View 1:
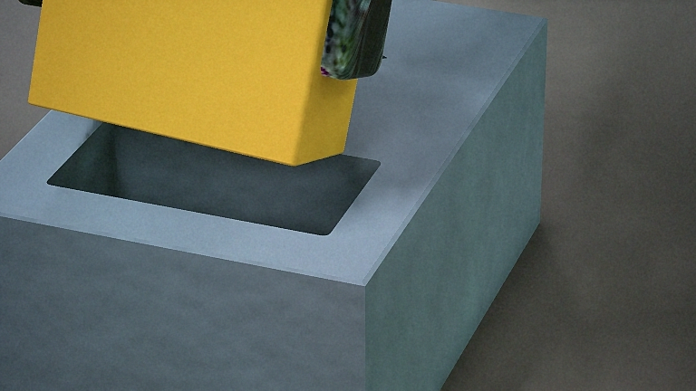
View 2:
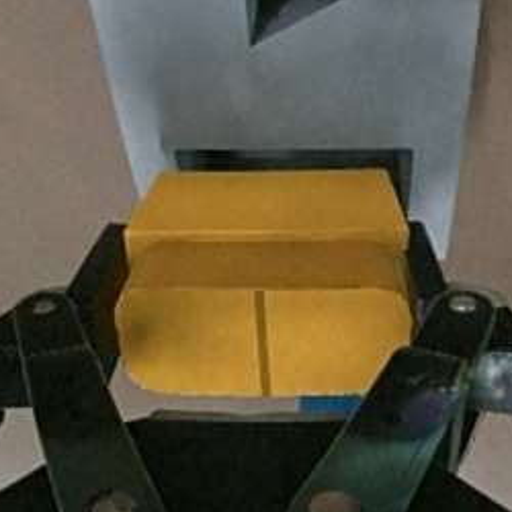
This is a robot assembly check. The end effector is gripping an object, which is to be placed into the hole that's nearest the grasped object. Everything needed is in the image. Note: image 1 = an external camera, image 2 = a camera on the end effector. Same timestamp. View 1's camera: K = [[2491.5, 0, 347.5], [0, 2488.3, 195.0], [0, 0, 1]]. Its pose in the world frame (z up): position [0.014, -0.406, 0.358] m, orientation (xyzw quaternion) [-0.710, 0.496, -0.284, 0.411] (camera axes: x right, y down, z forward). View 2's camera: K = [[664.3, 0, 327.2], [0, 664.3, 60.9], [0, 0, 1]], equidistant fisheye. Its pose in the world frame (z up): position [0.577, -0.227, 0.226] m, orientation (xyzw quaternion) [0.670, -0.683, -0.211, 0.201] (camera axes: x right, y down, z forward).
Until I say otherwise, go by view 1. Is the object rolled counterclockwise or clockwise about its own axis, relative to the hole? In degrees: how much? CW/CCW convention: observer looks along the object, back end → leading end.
1° clockwise

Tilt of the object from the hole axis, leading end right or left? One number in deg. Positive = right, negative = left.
-12

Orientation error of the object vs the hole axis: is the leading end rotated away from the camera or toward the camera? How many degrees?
19° toward

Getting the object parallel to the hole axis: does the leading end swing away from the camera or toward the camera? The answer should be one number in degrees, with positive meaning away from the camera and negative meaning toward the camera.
19

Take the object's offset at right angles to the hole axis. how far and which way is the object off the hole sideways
6 mm left

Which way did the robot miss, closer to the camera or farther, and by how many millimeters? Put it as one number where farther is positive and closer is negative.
+1 mm

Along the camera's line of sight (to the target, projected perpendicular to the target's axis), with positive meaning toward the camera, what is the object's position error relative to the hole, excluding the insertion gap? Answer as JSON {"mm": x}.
{"mm": -1}

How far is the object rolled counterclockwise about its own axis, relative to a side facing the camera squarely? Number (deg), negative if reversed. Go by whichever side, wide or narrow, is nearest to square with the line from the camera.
-22
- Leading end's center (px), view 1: [186, 128]
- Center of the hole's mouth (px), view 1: [214, 172]
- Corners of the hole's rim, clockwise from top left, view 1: [111, 113], [383, 161], [327, 236], [44, 183]
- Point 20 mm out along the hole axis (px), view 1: [211, 90]
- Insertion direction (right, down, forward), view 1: [0.01, 0.87, 0.50]
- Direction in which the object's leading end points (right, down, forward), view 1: [-0.17, 0.97, 0.17]
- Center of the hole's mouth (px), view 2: [295, 194]
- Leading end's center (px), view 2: [273, 224]
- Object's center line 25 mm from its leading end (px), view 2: [269, 268]
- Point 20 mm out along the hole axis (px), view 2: [292, 248]
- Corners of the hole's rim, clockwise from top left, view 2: [173, 149], [413, 148], [406, 232], [192, 232]
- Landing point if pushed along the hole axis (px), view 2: [276, 197]
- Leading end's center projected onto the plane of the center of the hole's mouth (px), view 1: [188, 170]

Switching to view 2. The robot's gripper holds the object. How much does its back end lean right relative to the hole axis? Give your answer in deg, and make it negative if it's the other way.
0
